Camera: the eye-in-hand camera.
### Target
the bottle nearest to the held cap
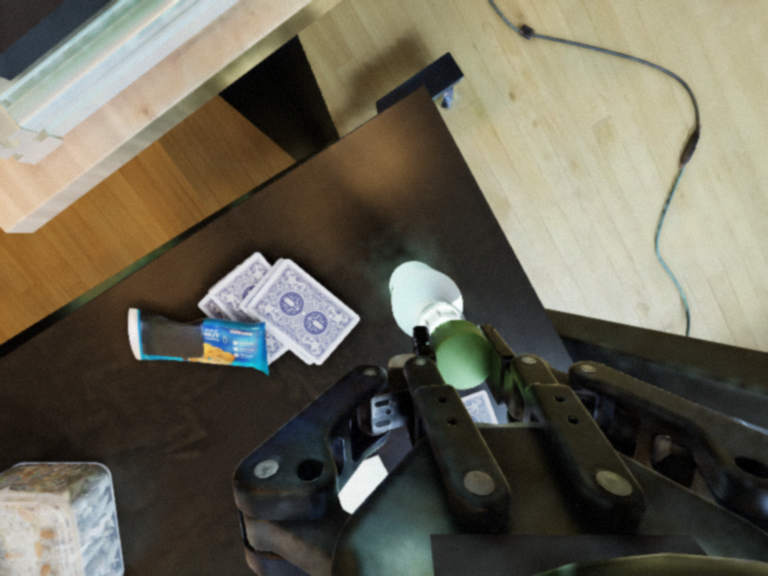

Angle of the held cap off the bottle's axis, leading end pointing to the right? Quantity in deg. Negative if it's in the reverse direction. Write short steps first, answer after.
Leading end at [455, 346]
10 mm back along its center line: [460, 355]
If it were straight, that would be at [461, 354]
The difference has a component of 0.9 px to the left
At about 2.24 px/mm, that's 0.9 / 2.24 = 0.4 mm
Its back end leans asin(0.4 / 10) = 2° that way, so its leading end points to the right
=> 2
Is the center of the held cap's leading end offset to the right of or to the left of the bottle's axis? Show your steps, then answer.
Leading end at [455, 346], bottle at [447, 335]
Gap along the axis ≈ 5.5 mm
Pushed straight on, it lands at [453, 342]
Its miss has a component of 5.5 px to the right
Scale that way ≈ 2.03 px/mm
Offset = 5.5 / 2.03 = 2.7 mm
=> Right
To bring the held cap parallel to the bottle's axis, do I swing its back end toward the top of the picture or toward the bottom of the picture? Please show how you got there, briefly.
Leading end at [455, 346]
10 mm back along its center line: [460, 355]
If it were straight, that would be at [461, 354]
The difference has a component of 1.7 px toward the bottom of the picture
At about 2.14 px/mm, that's 1.7 / 2.14 = 0.8 mm
Its back end leans asin(0.8 / 10) = 5° that way, so its leading end points toward the top of the picture
=> Up
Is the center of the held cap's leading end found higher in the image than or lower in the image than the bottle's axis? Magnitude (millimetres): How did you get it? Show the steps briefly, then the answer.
Leading end at [455, 346], bottle at [447, 335]
Gap along the axis ≈ 5.5 mm
Pushed straight on, it lands at [453, 342]
Its miss has a component of 7.1 px toward the bottom of the picture
Scale that way ≈ 1.96 px/mm
Offset = 7.1 / 1.96 = 3.6 mm
=> Lower, 3.6 mm
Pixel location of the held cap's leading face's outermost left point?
[426, 346]
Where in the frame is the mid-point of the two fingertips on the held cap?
[452, 343]
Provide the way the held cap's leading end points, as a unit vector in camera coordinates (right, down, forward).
[0.02, -0.25, 0.97]
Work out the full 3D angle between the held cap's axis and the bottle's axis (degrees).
5 deg
